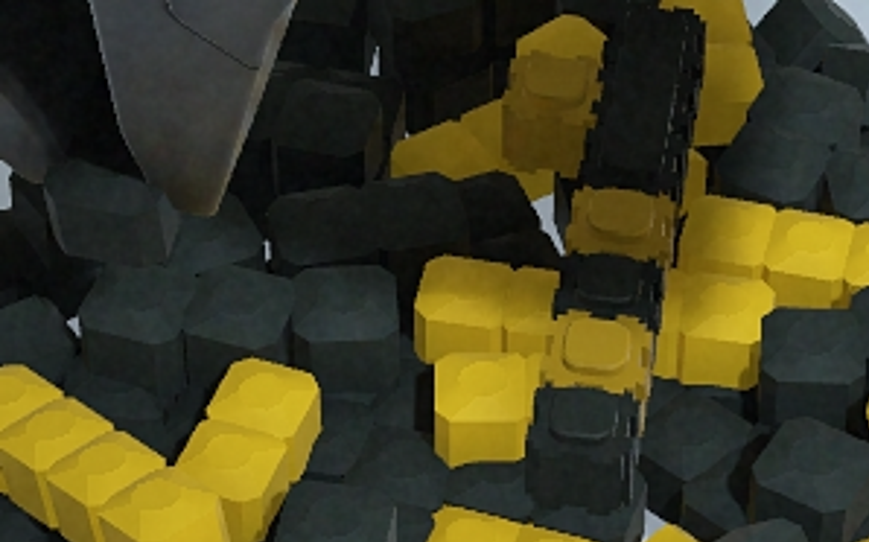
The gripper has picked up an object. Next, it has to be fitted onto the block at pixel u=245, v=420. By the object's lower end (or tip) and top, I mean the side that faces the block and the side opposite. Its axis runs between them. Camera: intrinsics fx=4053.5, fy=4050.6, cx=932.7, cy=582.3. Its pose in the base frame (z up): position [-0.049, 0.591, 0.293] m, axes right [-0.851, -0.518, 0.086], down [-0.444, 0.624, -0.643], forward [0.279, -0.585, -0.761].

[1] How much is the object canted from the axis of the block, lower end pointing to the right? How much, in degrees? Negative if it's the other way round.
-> 4

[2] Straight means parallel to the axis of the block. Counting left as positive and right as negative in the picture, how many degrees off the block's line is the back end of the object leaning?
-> 4°
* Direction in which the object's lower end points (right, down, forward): [-0.05, 0.51, 0.86]
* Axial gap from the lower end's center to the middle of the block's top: 29.1 mm

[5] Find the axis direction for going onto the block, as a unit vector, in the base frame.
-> [0.00, 0.00, -1.00]

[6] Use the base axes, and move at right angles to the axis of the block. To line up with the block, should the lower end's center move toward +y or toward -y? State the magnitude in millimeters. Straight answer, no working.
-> 1.9 mm -y
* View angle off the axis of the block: 42°

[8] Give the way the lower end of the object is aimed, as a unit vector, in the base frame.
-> [0.06, -0.16, -0.99]

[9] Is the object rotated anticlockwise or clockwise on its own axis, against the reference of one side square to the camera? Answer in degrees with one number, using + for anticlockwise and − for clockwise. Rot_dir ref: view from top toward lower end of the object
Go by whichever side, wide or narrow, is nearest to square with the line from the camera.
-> -25

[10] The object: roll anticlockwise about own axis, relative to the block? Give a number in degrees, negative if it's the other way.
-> 6

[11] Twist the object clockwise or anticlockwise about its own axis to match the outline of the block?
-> Clockwise
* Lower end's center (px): (151, 136)

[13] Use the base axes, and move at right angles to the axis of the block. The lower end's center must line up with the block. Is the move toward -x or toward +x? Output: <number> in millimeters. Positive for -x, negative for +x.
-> 5.6

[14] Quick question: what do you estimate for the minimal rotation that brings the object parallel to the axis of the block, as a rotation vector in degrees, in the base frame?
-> [9, 3, 0]

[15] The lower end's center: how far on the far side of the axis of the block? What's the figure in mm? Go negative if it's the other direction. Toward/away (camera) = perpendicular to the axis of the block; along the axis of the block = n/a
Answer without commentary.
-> 2.3

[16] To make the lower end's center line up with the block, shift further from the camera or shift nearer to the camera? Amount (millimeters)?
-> 2.3 mm nearer
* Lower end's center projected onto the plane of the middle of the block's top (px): (173, 403)

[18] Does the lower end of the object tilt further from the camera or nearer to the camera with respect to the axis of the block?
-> Further

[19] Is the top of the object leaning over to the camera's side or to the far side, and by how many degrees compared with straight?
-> To the camera's side, 9 degrees.
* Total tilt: 10°
